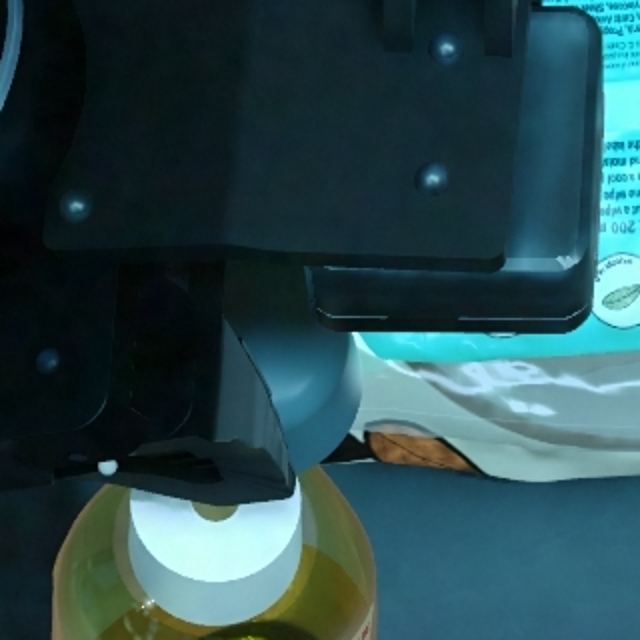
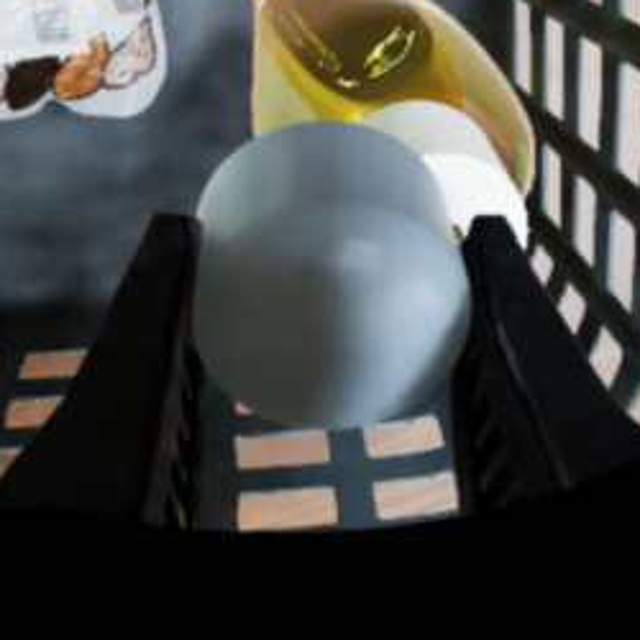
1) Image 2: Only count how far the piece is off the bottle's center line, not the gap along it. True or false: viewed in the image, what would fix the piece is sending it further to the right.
True

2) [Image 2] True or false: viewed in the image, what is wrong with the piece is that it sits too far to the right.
False

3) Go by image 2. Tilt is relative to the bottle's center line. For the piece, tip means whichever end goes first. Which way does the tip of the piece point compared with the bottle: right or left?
Right

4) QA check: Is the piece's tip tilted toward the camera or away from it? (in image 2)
The tip is tilted 6.5° toward the camera.

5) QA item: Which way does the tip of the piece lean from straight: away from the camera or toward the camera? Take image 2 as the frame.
The tip leans 6.5° toward the camera.

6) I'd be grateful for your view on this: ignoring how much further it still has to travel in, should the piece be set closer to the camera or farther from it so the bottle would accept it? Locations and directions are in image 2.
farther

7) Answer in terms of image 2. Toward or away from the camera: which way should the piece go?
Away from the camera

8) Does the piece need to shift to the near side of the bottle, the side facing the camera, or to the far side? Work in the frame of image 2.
far
